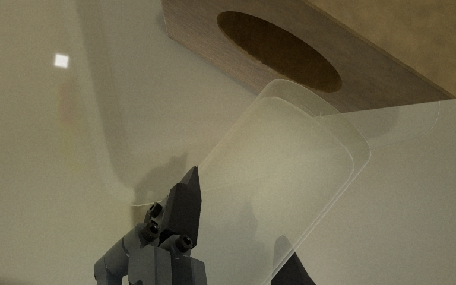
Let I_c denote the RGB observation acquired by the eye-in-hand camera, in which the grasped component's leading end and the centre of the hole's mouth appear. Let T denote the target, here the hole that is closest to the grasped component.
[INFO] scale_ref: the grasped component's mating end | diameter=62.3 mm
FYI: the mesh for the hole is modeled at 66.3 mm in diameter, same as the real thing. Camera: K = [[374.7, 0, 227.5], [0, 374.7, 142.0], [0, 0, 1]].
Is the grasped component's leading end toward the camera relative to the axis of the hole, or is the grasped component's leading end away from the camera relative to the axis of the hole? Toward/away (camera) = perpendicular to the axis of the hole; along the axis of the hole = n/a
Away
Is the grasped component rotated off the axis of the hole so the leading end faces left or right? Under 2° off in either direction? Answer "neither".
Right
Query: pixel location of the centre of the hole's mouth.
[277, 55]
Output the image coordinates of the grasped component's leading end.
[321, 116]
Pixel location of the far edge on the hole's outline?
[273, 73]
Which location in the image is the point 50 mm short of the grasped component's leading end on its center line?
[257, 192]
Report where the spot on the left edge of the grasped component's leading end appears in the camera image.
[275, 79]
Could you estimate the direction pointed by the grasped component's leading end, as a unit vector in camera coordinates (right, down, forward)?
[0.64, -0.77, 0.03]
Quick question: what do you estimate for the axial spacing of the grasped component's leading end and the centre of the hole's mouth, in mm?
11.8 mm
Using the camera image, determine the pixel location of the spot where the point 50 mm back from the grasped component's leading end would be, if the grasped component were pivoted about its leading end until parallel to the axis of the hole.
[272, 202]
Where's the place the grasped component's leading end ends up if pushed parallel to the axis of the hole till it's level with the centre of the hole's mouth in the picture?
[333, 96]
